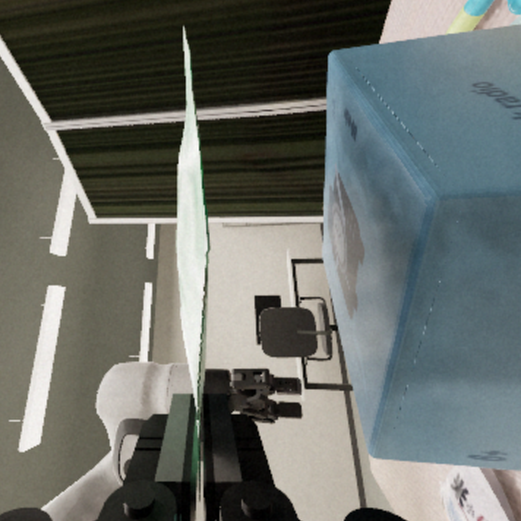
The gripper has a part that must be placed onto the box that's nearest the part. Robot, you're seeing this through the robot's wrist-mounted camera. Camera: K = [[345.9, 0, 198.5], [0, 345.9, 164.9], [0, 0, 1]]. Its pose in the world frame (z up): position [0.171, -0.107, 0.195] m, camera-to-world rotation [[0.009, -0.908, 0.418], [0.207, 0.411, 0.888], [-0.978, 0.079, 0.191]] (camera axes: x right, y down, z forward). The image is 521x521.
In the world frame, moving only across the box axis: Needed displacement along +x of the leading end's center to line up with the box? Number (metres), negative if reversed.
-0.0005
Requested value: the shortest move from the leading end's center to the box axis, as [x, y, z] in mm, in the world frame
[-0.5, -0.9, 0.0]
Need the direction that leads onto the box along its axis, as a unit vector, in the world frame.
[0.00, 0.00, -1.00]
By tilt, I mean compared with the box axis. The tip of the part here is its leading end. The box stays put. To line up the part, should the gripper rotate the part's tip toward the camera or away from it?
Rotate the tip 14° toward the camera.
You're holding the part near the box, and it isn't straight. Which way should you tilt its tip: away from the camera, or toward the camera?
toward
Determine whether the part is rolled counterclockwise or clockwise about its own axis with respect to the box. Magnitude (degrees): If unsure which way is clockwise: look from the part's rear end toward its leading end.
Clockwise, 1 degree
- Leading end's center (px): [202, 247]
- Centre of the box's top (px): [345, 243]
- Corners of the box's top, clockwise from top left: [326, 48], [429, 204], [367, 461], [320, 254]
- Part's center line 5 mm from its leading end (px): [185, 247]
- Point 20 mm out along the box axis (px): [270, 245]
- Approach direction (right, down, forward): [0.98, -0.08, -0.19]
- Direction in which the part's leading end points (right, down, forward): [1.00, -0.02, 0.04]
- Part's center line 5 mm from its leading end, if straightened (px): [186, 247]
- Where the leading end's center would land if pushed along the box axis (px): [344, 242]
